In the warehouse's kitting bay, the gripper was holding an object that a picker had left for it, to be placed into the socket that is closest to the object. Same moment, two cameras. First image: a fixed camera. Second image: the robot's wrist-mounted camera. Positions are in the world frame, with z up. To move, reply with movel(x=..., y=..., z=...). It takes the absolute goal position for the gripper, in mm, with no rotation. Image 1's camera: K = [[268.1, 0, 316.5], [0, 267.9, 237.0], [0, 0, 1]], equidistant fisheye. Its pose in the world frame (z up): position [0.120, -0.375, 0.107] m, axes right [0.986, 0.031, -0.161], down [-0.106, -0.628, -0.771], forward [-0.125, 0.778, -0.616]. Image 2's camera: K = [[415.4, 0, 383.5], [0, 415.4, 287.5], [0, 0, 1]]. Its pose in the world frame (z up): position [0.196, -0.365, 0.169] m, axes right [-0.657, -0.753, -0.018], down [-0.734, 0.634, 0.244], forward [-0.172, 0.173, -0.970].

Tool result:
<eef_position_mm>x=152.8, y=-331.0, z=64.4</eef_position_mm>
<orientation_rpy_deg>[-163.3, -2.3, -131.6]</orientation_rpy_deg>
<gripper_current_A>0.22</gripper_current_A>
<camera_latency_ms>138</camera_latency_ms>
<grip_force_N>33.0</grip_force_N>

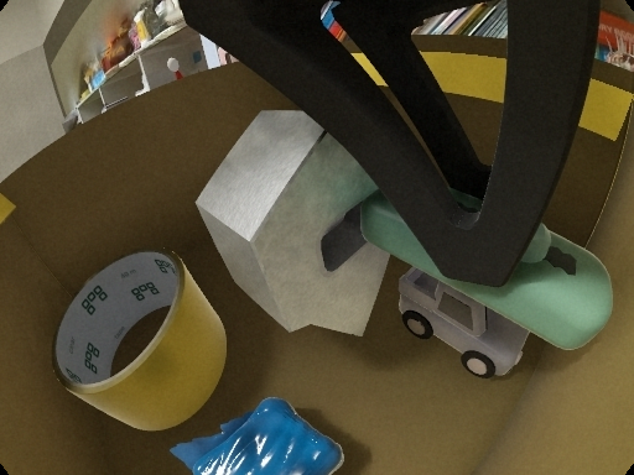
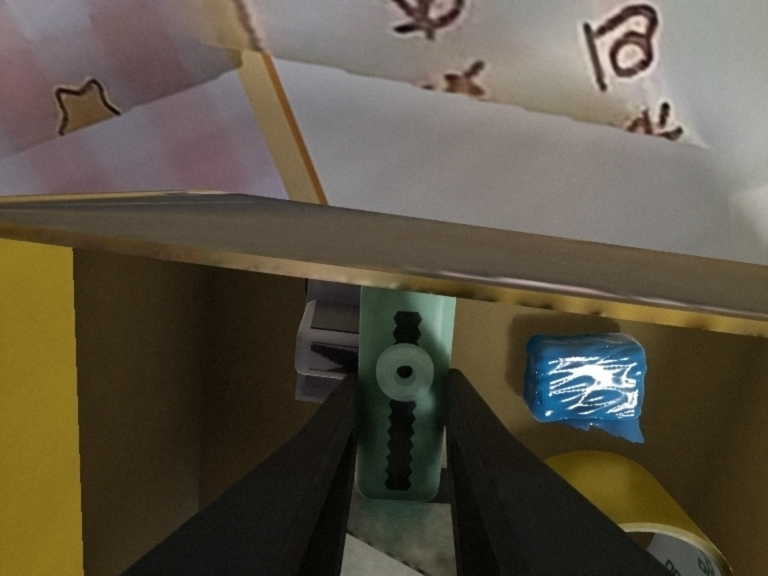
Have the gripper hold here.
movel(x=152.8, y=-331.0, z=64.4)
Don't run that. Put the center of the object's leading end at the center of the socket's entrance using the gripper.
movel(x=144.4, y=-339.0, z=60.4)
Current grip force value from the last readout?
33.0 N
